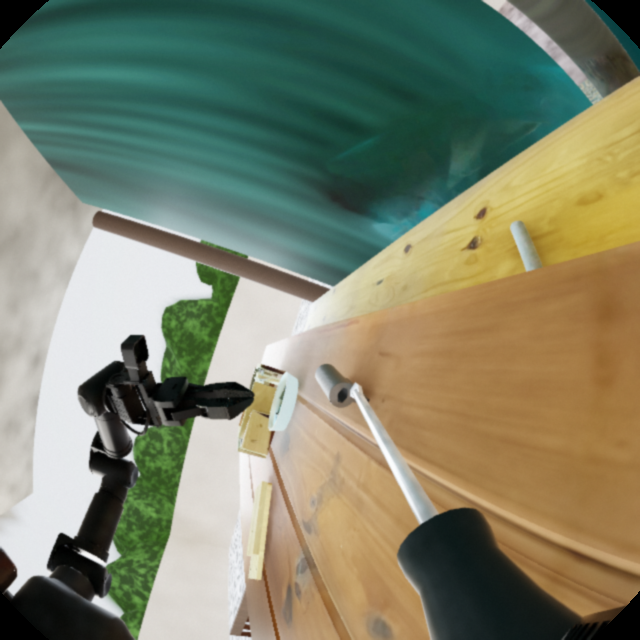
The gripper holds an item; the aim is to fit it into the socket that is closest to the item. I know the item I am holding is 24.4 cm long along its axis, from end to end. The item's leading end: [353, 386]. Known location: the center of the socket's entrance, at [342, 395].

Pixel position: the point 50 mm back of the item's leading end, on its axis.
[367, 410]
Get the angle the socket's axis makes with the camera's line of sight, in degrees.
26°
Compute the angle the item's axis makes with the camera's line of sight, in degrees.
18°
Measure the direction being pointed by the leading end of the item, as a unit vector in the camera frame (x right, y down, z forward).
[-0.04, -0.04, 1.00]
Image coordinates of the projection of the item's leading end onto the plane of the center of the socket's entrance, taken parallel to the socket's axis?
[353, 386]
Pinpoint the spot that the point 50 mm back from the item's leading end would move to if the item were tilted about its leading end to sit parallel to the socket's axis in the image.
[379, 413]
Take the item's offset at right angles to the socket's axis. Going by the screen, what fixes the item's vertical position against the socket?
Bring it lower
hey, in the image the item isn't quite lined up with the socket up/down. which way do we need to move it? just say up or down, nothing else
down
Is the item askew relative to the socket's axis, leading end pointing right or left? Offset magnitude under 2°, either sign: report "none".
right
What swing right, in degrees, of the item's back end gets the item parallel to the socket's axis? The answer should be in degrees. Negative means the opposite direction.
9
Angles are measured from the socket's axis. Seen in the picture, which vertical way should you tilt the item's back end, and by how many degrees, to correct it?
Down, 3°
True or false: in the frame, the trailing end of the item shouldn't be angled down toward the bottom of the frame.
False
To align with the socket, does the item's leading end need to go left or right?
left
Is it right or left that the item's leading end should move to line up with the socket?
left
